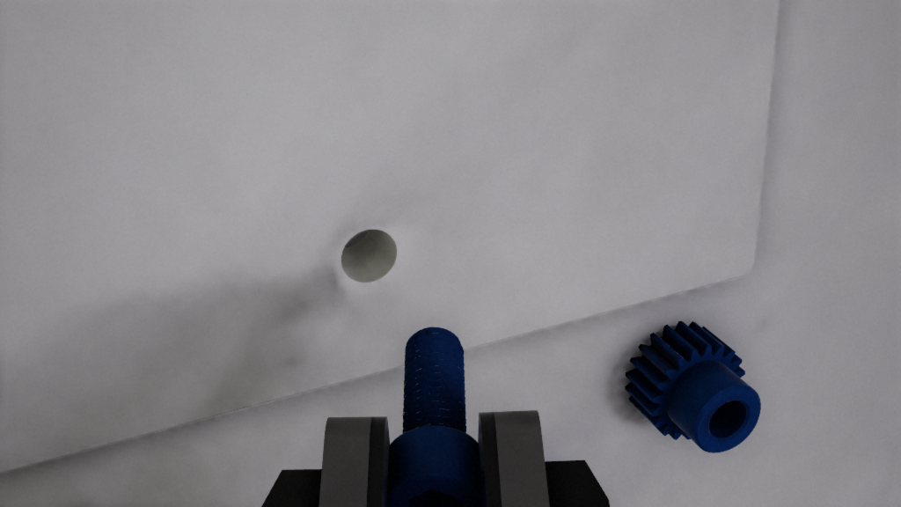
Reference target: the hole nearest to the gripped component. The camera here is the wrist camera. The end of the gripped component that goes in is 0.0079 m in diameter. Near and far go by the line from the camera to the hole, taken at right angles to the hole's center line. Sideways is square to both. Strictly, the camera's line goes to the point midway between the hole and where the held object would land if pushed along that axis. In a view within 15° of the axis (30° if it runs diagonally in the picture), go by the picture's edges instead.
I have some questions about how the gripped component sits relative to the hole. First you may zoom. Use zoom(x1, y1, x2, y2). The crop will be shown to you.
zoom(270, 137, 640, 507)
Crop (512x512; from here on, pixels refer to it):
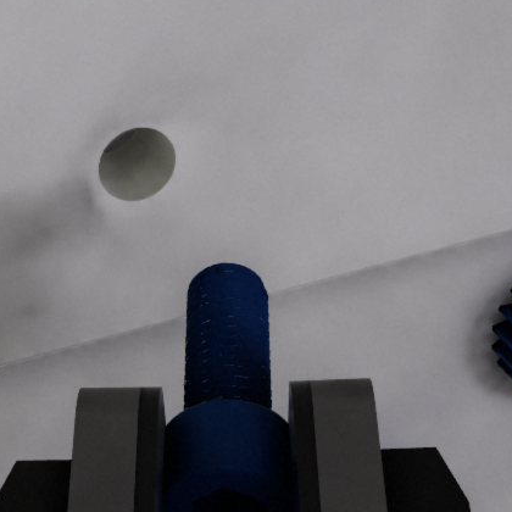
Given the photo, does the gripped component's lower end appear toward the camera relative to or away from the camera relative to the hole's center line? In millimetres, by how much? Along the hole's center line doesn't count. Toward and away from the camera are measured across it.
away, 1.5 mm
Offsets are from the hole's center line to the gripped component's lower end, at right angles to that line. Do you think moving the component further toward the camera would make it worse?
No
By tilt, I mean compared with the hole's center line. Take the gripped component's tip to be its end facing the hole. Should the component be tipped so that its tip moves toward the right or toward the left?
Its tip should move toward the left.
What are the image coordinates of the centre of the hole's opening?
[137, 165]
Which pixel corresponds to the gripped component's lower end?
[227, 293]
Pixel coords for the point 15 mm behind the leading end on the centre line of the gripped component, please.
[227, 405]
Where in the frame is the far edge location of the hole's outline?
[157, 192]
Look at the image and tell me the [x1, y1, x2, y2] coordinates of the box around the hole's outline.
[99, 128, 175, 200]
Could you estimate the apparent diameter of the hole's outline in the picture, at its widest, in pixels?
80 px
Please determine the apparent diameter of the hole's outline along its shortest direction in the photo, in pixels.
67 px
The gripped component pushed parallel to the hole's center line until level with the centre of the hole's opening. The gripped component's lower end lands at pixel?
[140, 177]
